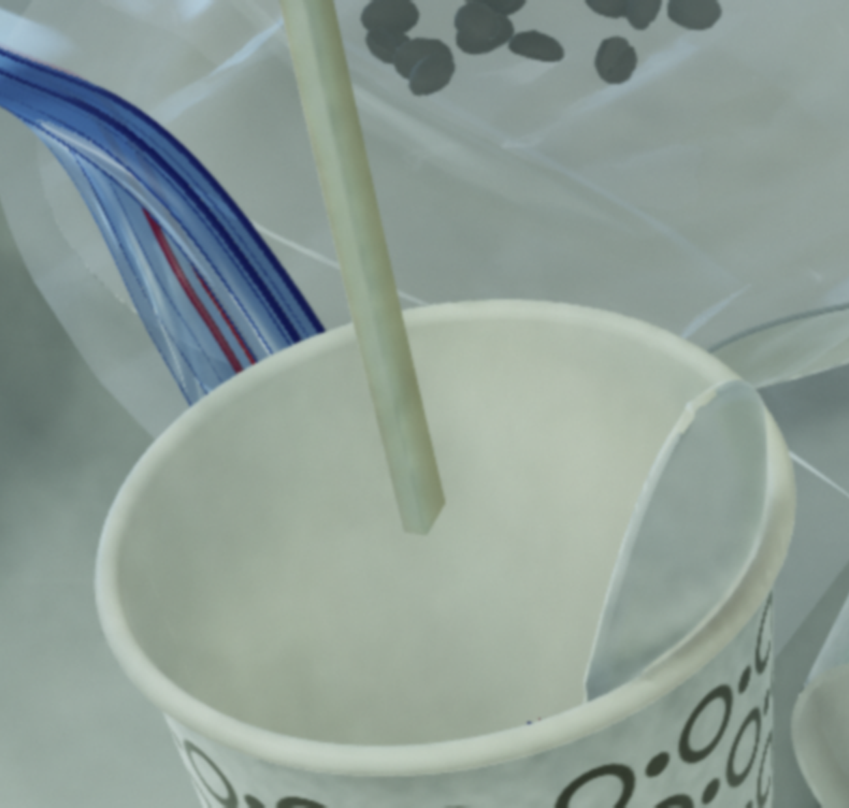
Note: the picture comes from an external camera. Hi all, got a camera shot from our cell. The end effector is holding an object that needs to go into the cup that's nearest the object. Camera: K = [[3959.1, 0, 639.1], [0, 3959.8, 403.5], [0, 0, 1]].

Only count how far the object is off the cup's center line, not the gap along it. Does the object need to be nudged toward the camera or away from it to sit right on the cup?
Away from it
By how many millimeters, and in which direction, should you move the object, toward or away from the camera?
2.6 mm away from the camera
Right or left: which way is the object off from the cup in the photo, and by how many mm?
Left, 2.1 mm
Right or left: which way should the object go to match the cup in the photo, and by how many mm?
Right, 2.1 mm
